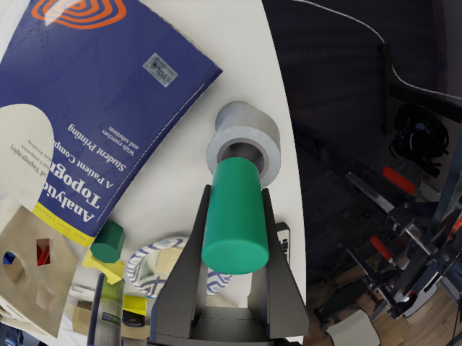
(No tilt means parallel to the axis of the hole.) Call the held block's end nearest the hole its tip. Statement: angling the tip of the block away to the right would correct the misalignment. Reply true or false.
true
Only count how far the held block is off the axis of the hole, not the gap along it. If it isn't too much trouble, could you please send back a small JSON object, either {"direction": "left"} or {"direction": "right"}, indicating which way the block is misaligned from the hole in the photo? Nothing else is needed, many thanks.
{"direction": "left"}
